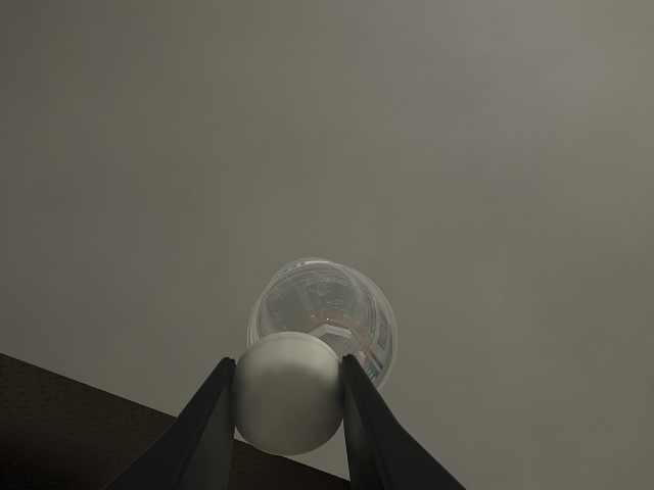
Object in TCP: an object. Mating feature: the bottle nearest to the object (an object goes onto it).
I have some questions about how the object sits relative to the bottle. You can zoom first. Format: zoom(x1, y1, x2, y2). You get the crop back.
zoom(190, 240, 440, 490)
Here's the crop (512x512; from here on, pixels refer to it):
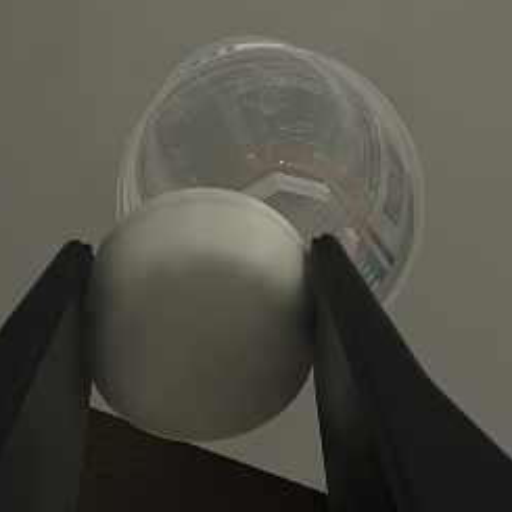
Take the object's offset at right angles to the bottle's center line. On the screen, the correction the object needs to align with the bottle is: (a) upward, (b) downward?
(b) downward
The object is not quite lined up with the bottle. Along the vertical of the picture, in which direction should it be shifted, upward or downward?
Downward
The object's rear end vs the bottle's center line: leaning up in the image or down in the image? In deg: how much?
Down, 17°
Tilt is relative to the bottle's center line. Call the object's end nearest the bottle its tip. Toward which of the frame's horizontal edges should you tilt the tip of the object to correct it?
Toward the bottom edge
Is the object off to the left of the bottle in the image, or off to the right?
It's off to the left.
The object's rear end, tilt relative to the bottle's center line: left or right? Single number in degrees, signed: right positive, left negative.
0
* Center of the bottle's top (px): (288, 251)
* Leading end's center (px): (202, 290)
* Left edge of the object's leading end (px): (87, 292)
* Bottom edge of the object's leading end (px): (202, 387)
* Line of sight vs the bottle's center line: 13°
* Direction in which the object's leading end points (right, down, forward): [-0.06, -0.28, 0.96]
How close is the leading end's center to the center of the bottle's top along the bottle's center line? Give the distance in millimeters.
Unclear from nearly end-on: about 28 to 46 mm. A side view would settle it.
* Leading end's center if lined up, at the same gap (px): (311, 320)
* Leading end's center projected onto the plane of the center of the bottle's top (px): (204, 228)
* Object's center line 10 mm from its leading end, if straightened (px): (201, 313)
